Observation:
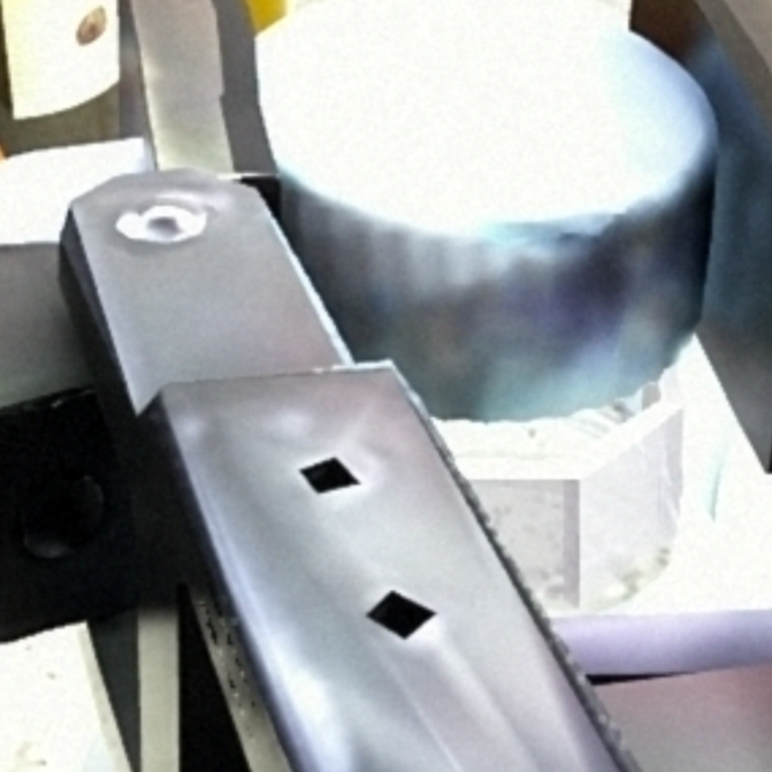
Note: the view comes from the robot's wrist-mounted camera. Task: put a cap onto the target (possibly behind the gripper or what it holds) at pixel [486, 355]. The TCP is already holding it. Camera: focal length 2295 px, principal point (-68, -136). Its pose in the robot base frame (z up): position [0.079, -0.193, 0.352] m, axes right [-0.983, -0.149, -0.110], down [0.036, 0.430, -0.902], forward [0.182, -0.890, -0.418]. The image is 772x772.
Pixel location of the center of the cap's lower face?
(452, 276)

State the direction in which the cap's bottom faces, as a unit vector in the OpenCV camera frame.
[0.04, 0.91, 0.42]

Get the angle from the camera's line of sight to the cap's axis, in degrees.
56

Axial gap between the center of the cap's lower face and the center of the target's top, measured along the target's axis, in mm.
6.7 mm

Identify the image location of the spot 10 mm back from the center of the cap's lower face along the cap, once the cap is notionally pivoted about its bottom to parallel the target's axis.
(449, 152)

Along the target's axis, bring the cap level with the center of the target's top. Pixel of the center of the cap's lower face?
(453, 355)

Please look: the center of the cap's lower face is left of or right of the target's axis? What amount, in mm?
2.2 mm left

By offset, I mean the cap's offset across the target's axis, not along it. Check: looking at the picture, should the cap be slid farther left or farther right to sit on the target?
Farther right

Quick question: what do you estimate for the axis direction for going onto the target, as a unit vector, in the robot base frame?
[0.00, 0.00, -1.00]

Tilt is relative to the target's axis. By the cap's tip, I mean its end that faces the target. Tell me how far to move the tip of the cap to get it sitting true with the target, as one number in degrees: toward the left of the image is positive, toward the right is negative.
-4°

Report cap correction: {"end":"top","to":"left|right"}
{"end":"top","to":"left"}

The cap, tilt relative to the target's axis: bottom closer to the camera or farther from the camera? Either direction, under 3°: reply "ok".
ok

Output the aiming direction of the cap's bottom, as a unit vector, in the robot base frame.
[0.07, 0.01, -1.00]
